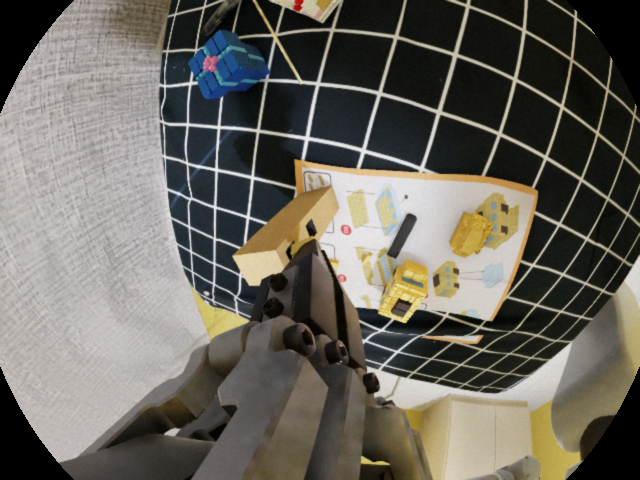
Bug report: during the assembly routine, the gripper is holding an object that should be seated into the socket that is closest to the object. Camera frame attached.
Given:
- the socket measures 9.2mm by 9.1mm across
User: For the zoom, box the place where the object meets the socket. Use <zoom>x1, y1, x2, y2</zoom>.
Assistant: <zoom>240, 200, 340, 300</zoom>
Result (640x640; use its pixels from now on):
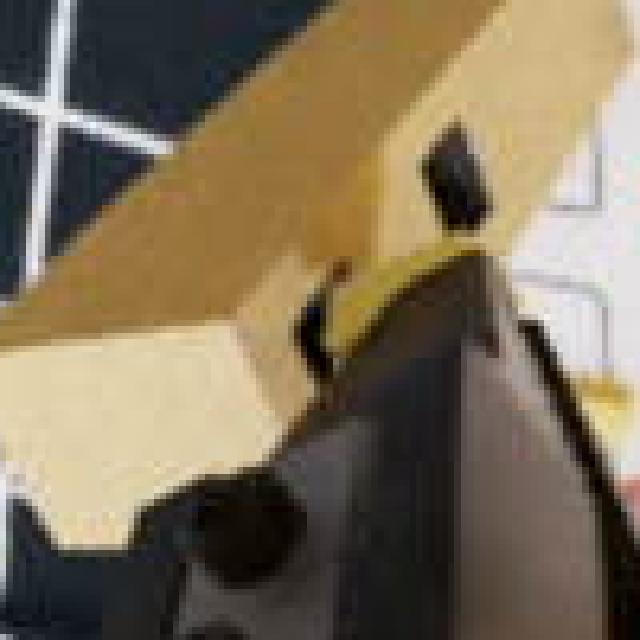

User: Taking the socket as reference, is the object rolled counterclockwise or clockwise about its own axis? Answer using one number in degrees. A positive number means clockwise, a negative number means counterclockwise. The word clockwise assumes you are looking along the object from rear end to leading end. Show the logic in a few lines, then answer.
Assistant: Across its leading end, its midline runs from (326, 321) to (386, 385)
Matched to the socket, that would run from (329, 312) to (384, 394)
So it's rolled about 16° counterclockwise
Answer: -16

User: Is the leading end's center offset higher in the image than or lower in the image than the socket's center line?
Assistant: Lower

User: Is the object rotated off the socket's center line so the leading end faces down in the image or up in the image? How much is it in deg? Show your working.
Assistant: Leading end at (357, 354)
10 mm back along its center line: (470, 307)
If it were straight, that would be at (475, 340)
The difference has a component of 33.5 px up in the image
At about 14.06 px/mm, that's 33.5 / 14.06 = 2.4 mm
Its rear end leans asin(2.4 / 10) = 14° that way, so its leading end points down in the image
Answer: Down, 14°

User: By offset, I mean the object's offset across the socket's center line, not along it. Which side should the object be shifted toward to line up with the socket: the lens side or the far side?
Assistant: the far side

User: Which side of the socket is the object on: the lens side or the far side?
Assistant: the lens side

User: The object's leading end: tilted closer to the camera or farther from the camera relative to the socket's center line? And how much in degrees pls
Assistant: Closer, 3°
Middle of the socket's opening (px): (341, 345)
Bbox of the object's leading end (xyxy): [319, 284, 391, 424]
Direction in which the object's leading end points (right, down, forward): [-0.85, 0.36, 0.37]
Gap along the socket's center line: 3.2 mm
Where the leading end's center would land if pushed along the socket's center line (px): (320, 358)
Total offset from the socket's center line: 3.2 mm
